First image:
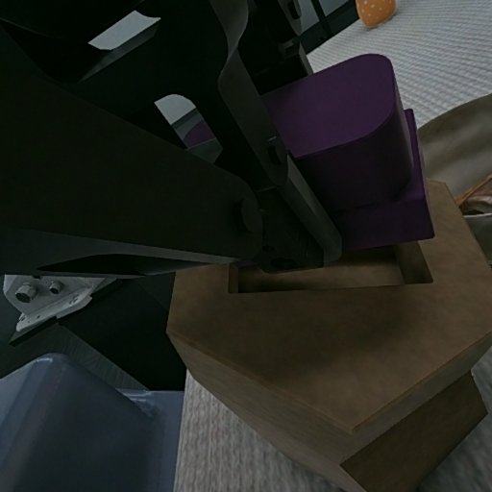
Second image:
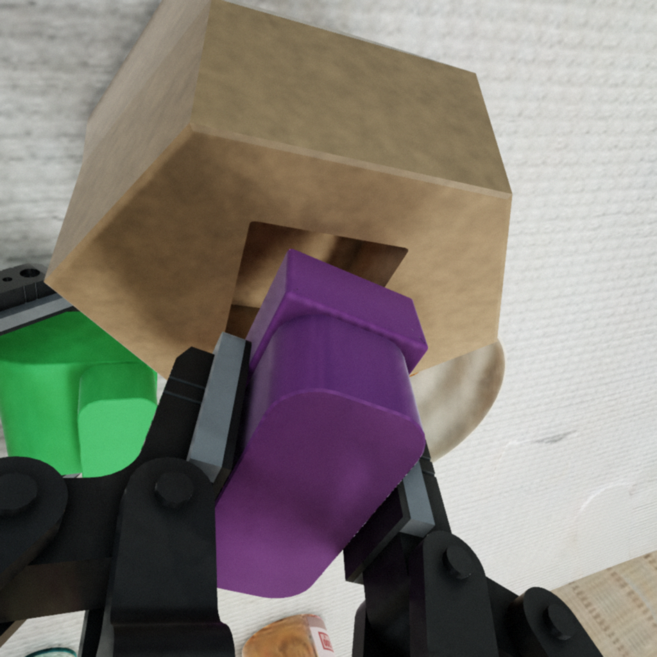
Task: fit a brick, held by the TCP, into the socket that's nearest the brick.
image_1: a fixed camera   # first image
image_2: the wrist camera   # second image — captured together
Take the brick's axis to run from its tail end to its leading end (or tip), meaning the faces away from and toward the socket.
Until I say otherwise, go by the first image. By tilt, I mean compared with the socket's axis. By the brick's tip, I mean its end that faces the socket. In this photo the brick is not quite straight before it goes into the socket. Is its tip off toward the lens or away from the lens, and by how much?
Away from the lens, 11°

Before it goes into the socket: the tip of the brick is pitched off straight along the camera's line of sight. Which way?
Away from the lens

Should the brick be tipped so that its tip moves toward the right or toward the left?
Its tip should move toward the left.

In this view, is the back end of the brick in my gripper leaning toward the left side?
Yes

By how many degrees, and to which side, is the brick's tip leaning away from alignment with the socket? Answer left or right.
22 degrees, right

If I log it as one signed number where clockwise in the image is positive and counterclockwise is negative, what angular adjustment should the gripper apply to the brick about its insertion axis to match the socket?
-10°
